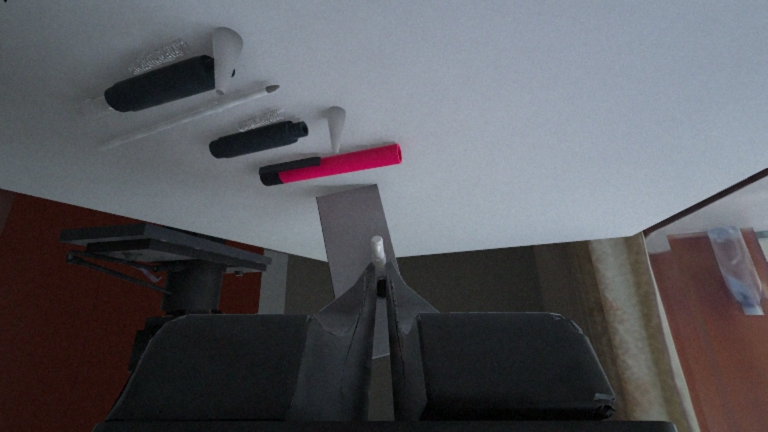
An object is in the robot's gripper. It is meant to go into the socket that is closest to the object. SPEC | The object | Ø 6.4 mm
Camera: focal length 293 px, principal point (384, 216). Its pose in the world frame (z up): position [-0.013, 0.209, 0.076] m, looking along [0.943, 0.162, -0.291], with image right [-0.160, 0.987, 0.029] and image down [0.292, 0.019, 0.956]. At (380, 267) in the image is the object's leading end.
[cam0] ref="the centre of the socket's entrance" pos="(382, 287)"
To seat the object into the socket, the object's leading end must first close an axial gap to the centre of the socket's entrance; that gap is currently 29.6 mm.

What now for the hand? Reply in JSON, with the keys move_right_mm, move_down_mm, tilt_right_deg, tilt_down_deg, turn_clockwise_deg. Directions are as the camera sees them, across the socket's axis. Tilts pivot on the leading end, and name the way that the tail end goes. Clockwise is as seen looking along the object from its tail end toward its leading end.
{"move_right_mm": 0.9, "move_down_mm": 8.0, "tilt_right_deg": 3, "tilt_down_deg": 28, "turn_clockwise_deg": 0}
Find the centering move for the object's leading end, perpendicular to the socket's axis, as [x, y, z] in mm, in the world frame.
[-0.1, 0.7, 8.1]
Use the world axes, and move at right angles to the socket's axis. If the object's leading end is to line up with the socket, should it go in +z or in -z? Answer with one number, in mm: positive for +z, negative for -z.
8.1
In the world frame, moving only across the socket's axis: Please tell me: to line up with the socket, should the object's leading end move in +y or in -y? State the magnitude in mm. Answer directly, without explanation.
+y, 0.7 mm
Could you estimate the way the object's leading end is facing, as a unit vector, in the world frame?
[0.86, 0.19, 0.47]
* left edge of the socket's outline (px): (372, 287)
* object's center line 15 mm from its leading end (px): (377, 248)
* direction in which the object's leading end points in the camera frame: [0.06, 0.70, 0.71]
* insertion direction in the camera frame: [0.01, 0.29, 0.96]
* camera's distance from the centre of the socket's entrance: 17.7 cm
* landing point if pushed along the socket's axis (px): (381, 273)
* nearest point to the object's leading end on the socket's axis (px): (381, 284)
